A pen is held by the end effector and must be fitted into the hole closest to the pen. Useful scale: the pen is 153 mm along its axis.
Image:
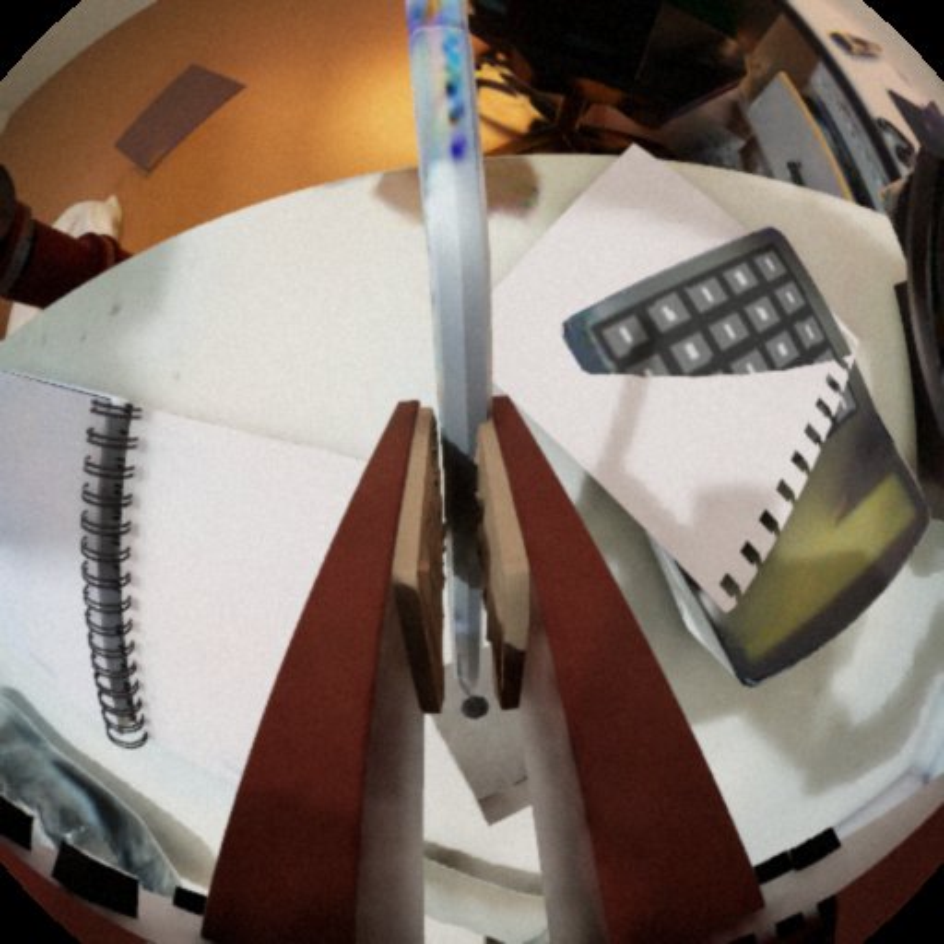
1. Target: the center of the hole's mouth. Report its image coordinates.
(475,707)
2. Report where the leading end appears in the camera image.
(469,694)
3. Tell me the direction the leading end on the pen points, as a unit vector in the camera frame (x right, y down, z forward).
[0.03, 0.83, 0.56]
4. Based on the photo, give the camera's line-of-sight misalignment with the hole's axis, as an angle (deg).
33 degrees
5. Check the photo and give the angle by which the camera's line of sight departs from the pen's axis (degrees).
26 degrees
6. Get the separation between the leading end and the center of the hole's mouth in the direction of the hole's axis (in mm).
11.4 mm
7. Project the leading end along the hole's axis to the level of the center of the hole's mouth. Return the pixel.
(475,714)
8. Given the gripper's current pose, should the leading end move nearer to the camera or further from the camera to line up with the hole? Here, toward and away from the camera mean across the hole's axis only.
Further
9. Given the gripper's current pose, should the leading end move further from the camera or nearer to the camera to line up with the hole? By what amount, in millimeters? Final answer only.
Further, 2.7 mm
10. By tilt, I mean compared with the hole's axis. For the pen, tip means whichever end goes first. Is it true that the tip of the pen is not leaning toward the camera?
Yes
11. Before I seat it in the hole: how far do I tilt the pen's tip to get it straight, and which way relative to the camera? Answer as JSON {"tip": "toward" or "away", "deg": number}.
{"tip": "toward", "deg": 10}
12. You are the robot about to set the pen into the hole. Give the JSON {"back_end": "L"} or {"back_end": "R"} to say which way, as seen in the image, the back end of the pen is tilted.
{"back_end": "R"}
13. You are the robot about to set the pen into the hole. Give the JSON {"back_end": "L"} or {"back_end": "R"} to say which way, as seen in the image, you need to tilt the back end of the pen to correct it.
{"back_end": "L"}
